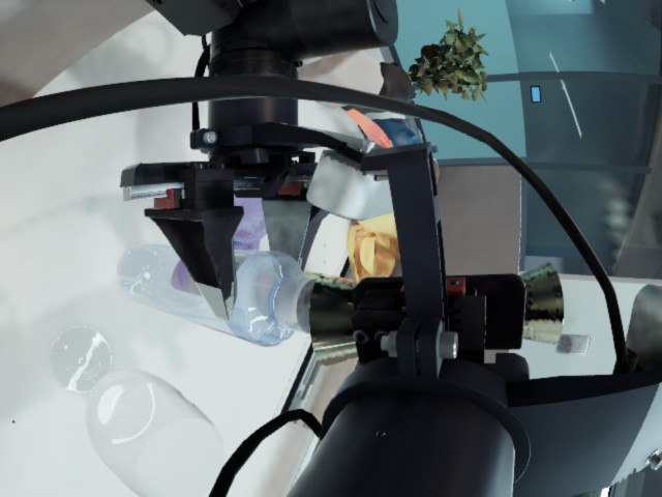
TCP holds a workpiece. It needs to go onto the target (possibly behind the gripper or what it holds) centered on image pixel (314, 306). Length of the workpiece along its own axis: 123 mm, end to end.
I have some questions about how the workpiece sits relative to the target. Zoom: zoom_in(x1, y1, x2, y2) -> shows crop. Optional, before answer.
zoom_in(260, 240, 420, 400)
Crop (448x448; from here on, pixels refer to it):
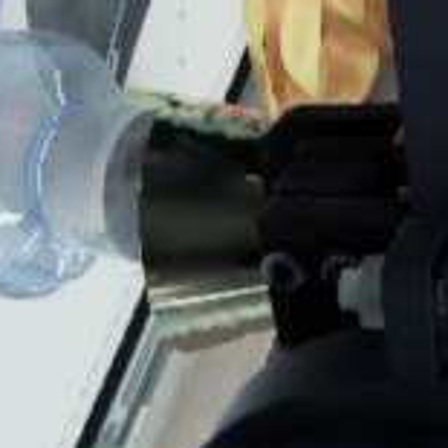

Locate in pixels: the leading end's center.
(189, 223)

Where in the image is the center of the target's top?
(154, 186)

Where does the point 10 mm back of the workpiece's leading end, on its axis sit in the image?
(236, 222)

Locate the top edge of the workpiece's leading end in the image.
(188, 95)

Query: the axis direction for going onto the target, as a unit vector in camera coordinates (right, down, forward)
[-0.84, -0.04, 0.54]

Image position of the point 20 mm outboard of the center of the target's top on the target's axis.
(235, 200)

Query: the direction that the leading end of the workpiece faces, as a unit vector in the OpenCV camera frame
[-0.94, 0.09, 0.32]

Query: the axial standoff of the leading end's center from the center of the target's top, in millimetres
11.6

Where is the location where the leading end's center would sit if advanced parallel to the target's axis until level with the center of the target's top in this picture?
(142, 214)

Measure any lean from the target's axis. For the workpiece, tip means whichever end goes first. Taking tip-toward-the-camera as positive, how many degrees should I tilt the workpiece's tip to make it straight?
-12 degrees

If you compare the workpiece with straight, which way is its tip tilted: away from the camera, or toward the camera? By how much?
Toward the camera, 12 degrees

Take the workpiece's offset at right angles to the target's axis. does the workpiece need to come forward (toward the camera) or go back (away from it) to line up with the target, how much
back, 2.2 mm

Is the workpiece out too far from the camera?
No

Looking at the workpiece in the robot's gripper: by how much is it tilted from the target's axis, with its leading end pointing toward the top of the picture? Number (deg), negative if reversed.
-11

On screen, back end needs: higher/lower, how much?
Lower, 11°
